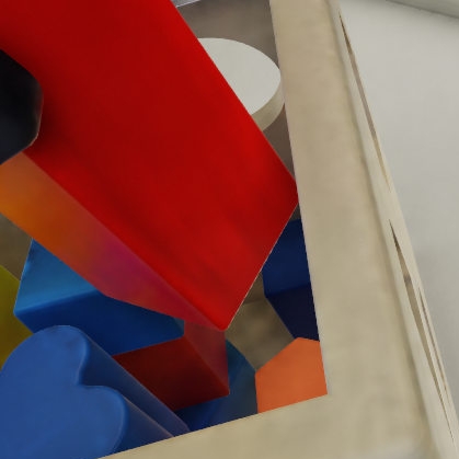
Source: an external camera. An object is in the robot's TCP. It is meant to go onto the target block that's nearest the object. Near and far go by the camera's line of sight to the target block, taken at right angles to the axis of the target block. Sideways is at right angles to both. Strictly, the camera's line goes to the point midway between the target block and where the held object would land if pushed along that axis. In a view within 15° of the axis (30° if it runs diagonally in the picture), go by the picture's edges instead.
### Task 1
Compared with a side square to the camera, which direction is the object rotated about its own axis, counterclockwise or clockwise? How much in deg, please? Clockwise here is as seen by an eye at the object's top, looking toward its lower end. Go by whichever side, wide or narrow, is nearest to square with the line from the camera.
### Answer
counterclockwise, 24°
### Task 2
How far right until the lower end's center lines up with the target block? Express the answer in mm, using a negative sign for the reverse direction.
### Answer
-0.2
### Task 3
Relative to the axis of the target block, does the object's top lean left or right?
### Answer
left
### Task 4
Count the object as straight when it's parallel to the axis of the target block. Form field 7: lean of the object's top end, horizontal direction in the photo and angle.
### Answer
Left, 7°
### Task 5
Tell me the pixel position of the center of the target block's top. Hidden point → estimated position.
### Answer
[303, 383]
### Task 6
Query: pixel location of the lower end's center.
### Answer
[205, 245]
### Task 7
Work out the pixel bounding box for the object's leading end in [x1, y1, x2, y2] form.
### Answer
[104, 172, 309, 334]
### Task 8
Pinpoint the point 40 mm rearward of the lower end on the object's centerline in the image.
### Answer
[32, 66]
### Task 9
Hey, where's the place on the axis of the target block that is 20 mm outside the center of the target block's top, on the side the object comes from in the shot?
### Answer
[274, 342]
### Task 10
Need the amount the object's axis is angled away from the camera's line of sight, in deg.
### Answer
50°
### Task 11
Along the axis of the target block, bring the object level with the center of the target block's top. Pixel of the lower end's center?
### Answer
[303, 382]
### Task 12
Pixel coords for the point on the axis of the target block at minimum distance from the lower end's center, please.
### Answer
[205, 246]
